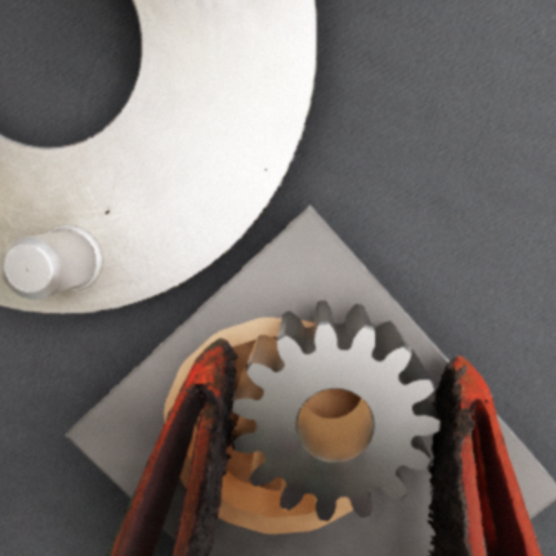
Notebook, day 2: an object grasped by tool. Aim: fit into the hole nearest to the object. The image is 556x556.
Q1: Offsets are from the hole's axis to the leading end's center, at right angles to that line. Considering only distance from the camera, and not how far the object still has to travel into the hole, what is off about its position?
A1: It is too close to the camera
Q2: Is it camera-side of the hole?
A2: Yes.
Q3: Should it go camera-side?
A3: No.
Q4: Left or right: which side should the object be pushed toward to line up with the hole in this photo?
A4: left
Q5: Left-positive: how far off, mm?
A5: -12.3 mm
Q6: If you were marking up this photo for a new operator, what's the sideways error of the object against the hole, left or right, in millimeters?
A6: Right, 12.3 mm
